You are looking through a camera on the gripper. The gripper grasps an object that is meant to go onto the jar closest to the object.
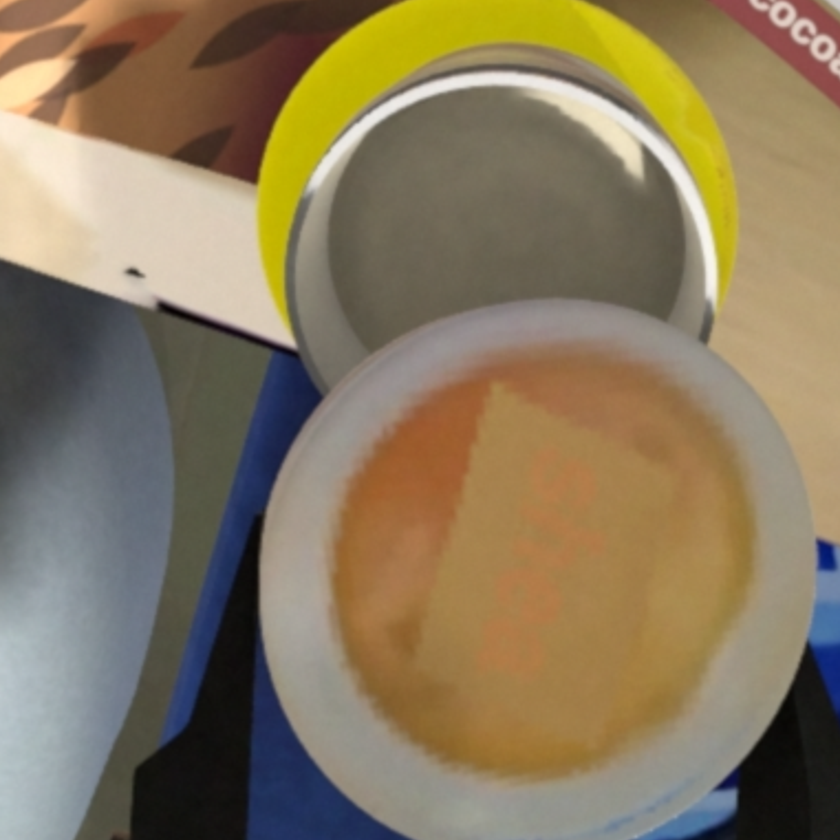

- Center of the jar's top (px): (498, 292)
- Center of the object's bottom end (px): (527, 571)
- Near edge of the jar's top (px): (513, 71)
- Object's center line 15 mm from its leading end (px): (561, 597)
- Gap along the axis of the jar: 25 mm
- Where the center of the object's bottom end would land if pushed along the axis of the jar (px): (531, 482)

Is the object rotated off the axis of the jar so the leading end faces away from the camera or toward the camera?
Away

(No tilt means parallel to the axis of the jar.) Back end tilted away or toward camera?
toward

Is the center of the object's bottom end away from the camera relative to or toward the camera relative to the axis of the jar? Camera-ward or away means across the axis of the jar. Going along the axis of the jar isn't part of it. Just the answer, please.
Away

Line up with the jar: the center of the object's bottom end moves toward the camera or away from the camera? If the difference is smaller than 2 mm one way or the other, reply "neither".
Toward

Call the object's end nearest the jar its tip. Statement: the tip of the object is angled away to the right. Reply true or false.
false

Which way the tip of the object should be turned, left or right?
It should be turned to the right.
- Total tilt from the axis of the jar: 26°
